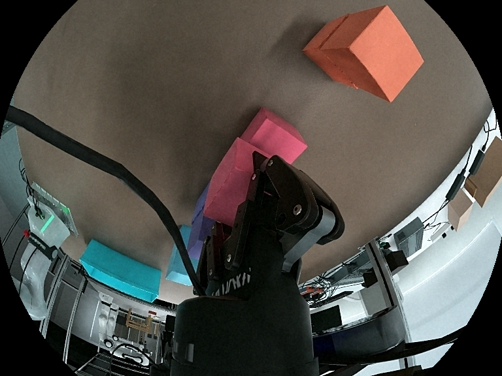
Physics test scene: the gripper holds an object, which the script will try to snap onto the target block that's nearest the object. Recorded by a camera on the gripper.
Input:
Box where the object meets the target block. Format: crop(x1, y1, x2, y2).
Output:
crop(180, 60, 370, 250)
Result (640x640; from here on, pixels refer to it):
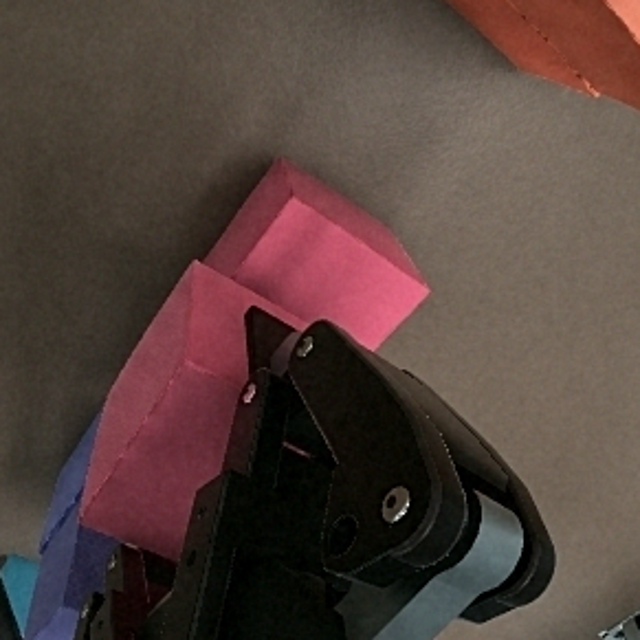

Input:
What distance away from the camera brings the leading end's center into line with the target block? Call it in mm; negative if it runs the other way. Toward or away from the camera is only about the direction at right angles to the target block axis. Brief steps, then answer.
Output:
Leading end at [223, 370], target block at [313, 310]
Gap along the axis ≈ 15.9 mm
Pushed straight on, it lands at [223, 345]
Its miss has a component of 24.0 px further from the camera
Scale that way ≈ 2.49 px/mm
Offset = 24.0 / 2.49 = 9.6 mm
So: -9.6

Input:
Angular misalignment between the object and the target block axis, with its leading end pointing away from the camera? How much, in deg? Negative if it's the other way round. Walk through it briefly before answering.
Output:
If it were straight, the object would be seen about 34° from end-on
It's seen about 34° from end-on
Its rear end leans 34 - 34 = 0°
So: 0

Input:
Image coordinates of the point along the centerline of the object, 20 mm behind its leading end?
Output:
[223, 407]

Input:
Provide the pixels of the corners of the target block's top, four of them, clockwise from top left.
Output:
[292, 193], [432, 292], [328, 406], [191, 331]

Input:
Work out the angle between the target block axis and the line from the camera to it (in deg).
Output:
29

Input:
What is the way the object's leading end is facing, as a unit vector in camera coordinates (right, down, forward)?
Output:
[-0.01, -0.64, 0.77]

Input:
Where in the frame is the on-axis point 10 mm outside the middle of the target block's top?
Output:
[316, 324]

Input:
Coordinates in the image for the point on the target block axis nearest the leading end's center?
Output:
[319, 333]

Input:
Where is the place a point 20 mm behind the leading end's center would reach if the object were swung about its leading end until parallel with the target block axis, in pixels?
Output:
[223, 407]
